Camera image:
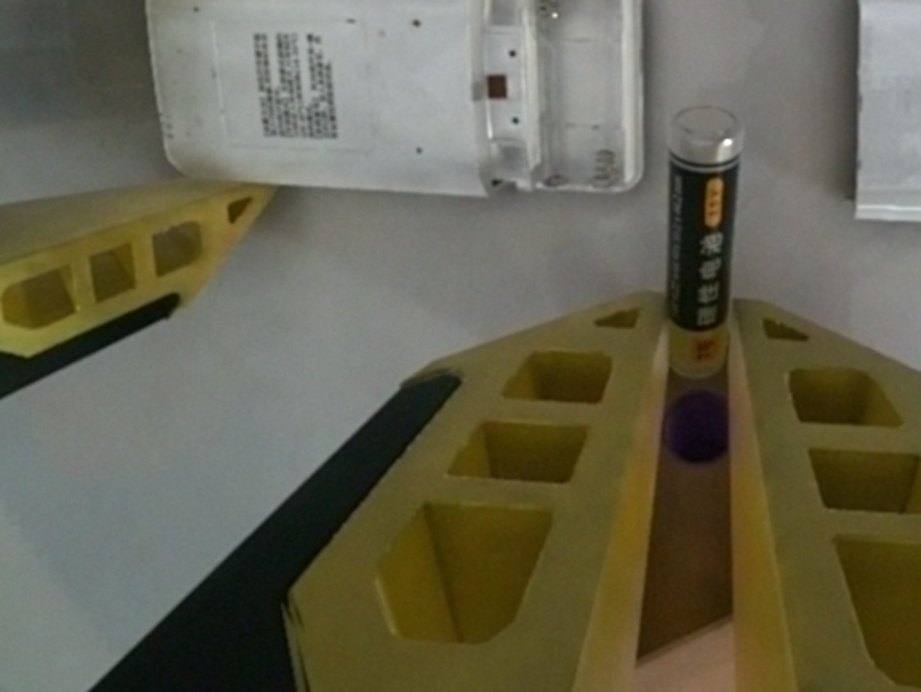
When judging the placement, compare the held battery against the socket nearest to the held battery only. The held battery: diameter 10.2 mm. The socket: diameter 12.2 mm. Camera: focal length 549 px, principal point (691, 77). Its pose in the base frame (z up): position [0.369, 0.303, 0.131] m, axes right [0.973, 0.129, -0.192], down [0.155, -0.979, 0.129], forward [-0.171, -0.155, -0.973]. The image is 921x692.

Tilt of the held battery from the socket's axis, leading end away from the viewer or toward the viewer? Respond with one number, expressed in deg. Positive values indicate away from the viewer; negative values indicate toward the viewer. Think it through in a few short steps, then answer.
If it were straight, the held battery would be seen about 35° from end-on
It's seen about 39° from end-on
Its back end leans 39 - 35 = 4° away from the viewer, so its leading end points toward the viewer
So: -4
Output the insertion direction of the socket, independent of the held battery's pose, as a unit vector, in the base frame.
[0.14, -0.93, -0.35]
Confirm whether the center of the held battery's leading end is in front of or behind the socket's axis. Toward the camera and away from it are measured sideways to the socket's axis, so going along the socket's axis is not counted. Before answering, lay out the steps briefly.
Leading end at (695, 357), socket at (699, 425)
Gap along the axis ≈ 16.3 mm
Pushed straight in, it lands at (702, 415)
Its miss has a component of 9.3 px away from the viewer
Scale that way ≈ 5.69 px/mm
Offset = 9.3 / 5.69 = 1.6 mm
So: behind
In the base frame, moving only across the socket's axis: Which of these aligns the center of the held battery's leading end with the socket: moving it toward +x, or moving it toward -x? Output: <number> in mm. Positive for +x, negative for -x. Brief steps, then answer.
Move to the right ≈ -0.7 mm, along [0.93, 0.24, -0.26]
Move away from the viewer ≈ -1.6 mm, along [-0.33, 0.30, -0.90]
x: -0.7 × 0.93 + -1.6 × -0.33 = -0.1 mm
So: -0.1
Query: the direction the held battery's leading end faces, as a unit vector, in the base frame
[0.04, -0.96, -0.26]
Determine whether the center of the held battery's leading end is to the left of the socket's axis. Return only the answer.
no
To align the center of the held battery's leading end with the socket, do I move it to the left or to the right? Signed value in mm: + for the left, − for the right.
+0.7
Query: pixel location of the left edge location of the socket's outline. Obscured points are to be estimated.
(664, 431)
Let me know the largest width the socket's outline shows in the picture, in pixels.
71 px
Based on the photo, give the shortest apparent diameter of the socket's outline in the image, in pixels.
68 px
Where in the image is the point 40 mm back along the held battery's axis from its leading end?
(704, 149)
